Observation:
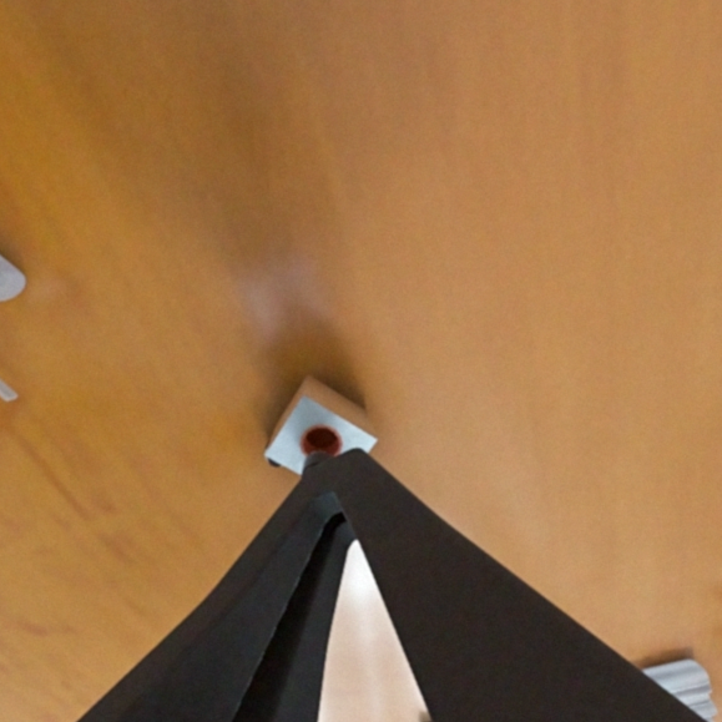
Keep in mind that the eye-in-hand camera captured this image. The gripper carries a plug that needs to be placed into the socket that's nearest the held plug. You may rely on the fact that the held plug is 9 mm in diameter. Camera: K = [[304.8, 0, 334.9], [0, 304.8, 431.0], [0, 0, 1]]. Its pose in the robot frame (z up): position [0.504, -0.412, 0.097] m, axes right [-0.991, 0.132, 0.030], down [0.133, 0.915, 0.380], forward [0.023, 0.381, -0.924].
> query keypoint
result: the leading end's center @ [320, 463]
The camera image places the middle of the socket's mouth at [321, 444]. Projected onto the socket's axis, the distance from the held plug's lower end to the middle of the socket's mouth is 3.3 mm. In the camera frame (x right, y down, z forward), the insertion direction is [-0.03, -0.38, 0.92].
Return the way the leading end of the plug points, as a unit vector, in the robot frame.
[-0.05, -0.13, -0.99]

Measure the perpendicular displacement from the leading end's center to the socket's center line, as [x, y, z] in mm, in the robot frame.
[-0.8, -3.9, 0.0]

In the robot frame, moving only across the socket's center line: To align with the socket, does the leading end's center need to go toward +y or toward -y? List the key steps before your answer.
Move to the right ≈ 0.1 mm, along [-0.98, 0.18, 0.00]
Move away from the viewer ≈ -4.0 mm, along [0.18, 0.98, 0.00]
y: 0.1 × 0.18 + -4.0 × 0.98 = -3.9 mm
So: -y

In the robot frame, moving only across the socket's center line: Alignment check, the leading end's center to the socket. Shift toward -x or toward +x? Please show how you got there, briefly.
Move to the right ≈ 0.1 mm, along [-0.98, 0.18, 0.00]
Move away from the viewer ≈ -4.0 mm, along [0.18, 0.98, 0.00]
x: 0.1 × -0.98 + -4.0 × 0.18 = -0.8 mm
So: -x

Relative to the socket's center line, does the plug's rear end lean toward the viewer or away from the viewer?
away

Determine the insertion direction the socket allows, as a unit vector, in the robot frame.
[0.00, 0.00, -1.00]

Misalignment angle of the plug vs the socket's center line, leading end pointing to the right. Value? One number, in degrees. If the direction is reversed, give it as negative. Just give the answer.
1

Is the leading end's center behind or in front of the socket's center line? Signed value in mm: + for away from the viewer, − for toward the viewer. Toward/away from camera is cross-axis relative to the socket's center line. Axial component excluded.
4.0

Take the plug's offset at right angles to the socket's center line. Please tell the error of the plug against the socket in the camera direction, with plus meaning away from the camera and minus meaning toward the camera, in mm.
+4.0 mm
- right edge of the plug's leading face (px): [337, 464]
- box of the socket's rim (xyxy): [303, 427, 339, 460]
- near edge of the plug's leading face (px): [320, 449]
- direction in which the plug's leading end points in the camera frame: [0.00, -0.51, 0.86]
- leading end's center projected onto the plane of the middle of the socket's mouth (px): [320, 457]
